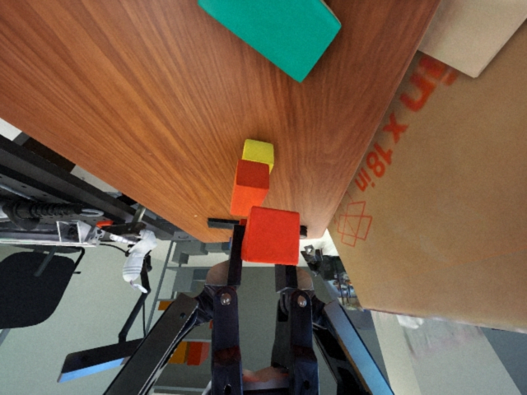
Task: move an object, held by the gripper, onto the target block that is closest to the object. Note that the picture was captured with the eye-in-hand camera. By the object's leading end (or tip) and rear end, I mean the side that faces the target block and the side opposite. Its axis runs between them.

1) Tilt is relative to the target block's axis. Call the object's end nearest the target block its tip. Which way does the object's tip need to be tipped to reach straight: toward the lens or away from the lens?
Away from the lens, by 14°.
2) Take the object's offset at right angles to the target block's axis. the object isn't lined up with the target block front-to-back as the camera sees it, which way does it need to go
back, away from the camera
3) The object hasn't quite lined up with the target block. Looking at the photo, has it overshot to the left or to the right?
It has overshot to the right.
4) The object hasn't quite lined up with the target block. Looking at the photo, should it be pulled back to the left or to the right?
It should be pulled back to the left.
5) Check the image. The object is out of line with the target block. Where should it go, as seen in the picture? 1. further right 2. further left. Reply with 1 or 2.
2
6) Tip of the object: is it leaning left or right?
Right.
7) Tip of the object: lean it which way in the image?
Left
